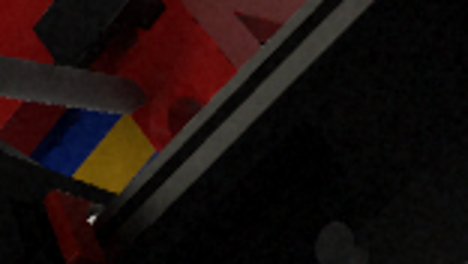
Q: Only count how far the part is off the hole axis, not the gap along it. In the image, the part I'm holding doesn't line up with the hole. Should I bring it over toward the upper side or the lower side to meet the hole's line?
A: lower
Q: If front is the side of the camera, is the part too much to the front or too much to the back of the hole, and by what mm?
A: Too much to the back, 6.6 mm.
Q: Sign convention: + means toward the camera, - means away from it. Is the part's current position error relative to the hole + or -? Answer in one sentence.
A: The error is -.
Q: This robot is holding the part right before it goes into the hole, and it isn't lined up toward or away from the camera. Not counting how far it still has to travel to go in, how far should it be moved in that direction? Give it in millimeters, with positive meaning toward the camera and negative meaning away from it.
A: +6.6 mm
